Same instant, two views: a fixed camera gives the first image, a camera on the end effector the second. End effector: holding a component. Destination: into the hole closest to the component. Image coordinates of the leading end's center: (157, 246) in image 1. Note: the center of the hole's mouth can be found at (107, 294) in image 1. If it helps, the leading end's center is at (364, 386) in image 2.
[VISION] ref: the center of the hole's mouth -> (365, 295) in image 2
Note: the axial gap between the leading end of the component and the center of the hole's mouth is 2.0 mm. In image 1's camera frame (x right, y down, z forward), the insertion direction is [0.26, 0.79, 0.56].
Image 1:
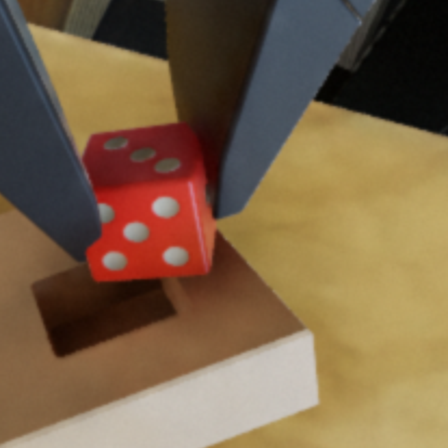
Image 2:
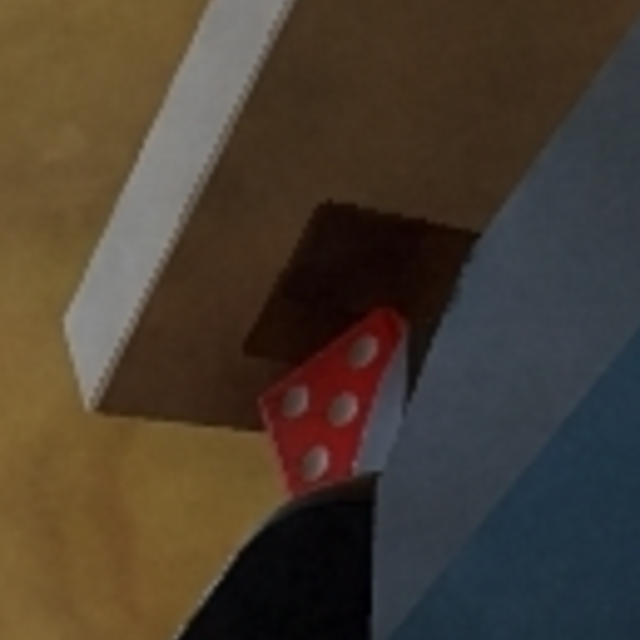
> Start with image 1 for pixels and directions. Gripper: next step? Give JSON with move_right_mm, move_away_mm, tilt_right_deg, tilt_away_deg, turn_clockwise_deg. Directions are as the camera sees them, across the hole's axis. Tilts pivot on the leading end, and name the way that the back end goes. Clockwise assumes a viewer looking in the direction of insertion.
{"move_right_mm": -8.1, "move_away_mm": -5.4, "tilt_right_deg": 0, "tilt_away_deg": 2, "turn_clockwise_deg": -26}
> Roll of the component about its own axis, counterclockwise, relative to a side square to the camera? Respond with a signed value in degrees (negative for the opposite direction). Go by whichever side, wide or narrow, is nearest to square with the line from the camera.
-12
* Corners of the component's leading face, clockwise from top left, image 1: (108, 220), (218, 210), (214, 276), (93, 284)
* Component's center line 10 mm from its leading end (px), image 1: (144, 184)
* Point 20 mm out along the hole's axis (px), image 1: (71, 164)
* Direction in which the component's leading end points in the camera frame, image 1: [0.25, 0.76, 0.59]
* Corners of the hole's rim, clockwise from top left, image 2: (320, 199), (497, 231), (404, 381), (235, 358)
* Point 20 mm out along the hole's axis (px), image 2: (430, 461)
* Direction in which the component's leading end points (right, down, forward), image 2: [-0.24, -0.74, 0.63]
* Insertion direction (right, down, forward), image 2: [-0.27, -0.75, 0.61]
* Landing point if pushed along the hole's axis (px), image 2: (359, 371)
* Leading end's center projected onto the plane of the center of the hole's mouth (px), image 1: (160, 258)
